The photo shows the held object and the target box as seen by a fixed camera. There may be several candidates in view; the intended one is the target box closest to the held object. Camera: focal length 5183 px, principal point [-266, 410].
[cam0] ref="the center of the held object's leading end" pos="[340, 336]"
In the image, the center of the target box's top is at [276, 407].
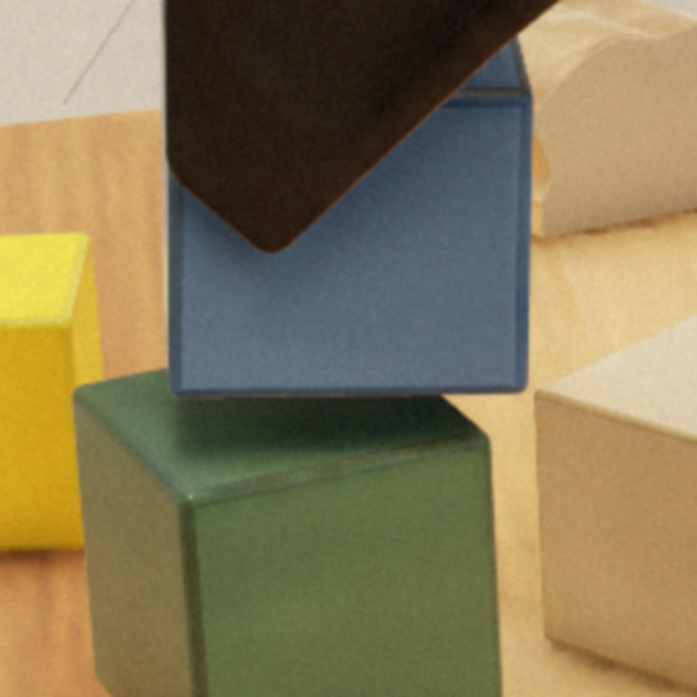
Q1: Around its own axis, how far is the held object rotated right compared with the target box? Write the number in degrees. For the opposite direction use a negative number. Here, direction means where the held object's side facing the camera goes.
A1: -19
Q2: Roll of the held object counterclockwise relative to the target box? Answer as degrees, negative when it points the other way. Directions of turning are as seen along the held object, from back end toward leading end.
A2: -19
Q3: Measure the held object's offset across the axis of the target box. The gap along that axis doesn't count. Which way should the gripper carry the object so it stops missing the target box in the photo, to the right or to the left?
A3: It should carry it to the left.
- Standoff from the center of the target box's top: 5.4 mm
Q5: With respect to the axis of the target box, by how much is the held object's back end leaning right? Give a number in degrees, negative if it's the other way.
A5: 4
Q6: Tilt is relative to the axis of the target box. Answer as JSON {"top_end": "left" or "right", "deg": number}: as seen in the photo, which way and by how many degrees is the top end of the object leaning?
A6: {"top_end": "right", "deg": 4}
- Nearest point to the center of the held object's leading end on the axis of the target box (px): [272, 350]
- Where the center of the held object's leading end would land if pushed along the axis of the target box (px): [343, 393]
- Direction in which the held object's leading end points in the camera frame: [0.04, 0.92, 0.39]
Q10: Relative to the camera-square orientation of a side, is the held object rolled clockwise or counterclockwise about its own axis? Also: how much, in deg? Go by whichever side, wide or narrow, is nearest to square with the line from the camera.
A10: Counterclockwise, 3°
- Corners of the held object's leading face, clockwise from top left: [162, 278], [502, 274], [529, 399], [168, 402]
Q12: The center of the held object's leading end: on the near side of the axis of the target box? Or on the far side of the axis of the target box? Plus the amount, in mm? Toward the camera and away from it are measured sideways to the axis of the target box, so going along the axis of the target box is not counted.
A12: Far side, 2.0 mm
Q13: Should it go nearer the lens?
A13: Yes
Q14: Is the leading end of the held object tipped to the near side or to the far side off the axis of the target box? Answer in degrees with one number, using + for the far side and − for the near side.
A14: 0
